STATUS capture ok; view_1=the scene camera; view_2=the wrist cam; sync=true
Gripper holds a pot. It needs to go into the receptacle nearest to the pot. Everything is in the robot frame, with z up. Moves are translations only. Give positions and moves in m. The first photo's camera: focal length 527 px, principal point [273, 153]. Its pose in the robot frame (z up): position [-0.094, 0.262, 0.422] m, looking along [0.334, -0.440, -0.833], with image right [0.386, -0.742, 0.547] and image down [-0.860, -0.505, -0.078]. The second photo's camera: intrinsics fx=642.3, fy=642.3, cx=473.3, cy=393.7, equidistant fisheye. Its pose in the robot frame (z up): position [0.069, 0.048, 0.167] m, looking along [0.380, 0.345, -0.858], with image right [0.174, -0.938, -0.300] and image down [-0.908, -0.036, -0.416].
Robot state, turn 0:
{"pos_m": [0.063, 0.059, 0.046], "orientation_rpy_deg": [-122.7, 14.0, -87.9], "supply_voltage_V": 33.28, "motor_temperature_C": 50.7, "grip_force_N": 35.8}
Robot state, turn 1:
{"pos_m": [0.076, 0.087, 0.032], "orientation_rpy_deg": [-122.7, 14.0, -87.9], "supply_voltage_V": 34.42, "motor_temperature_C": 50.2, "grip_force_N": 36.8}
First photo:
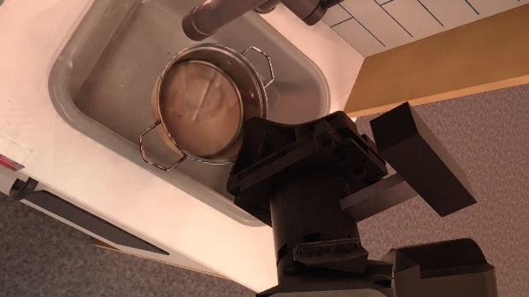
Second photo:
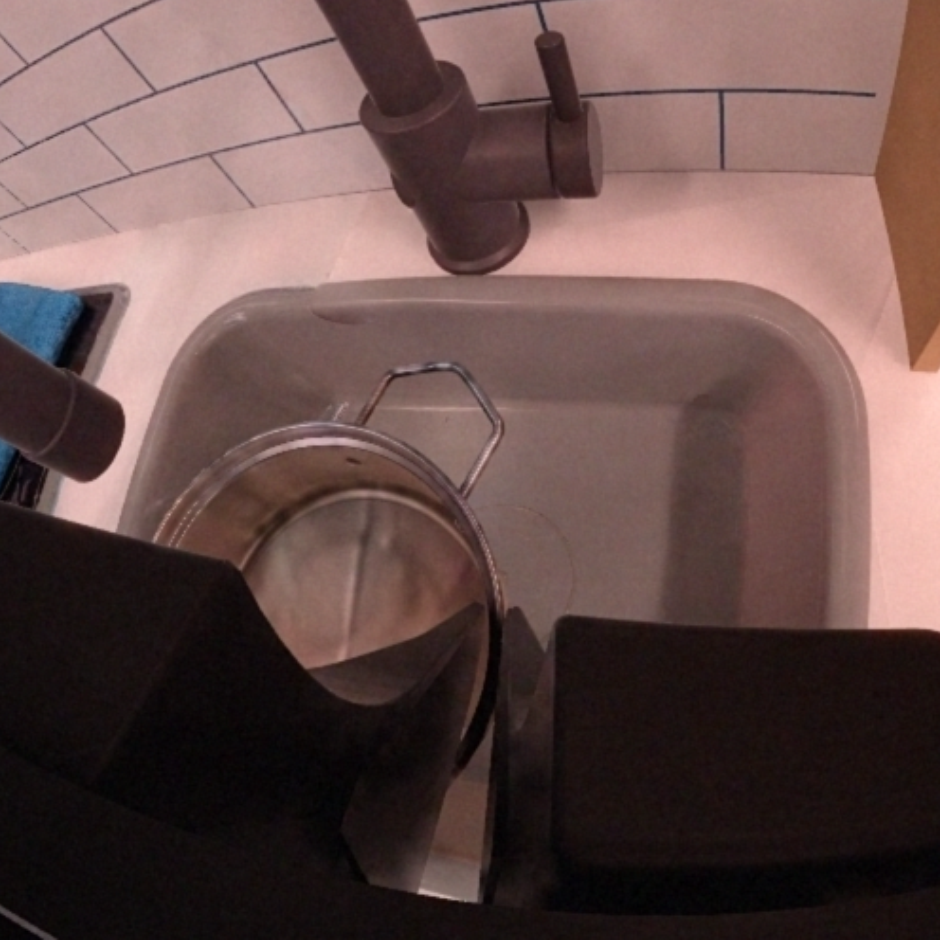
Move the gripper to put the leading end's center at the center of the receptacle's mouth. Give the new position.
[0.104, 0.080, 0.024]
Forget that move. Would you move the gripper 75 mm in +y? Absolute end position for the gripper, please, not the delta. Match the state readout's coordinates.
[0.076, 0.162, 0.032]
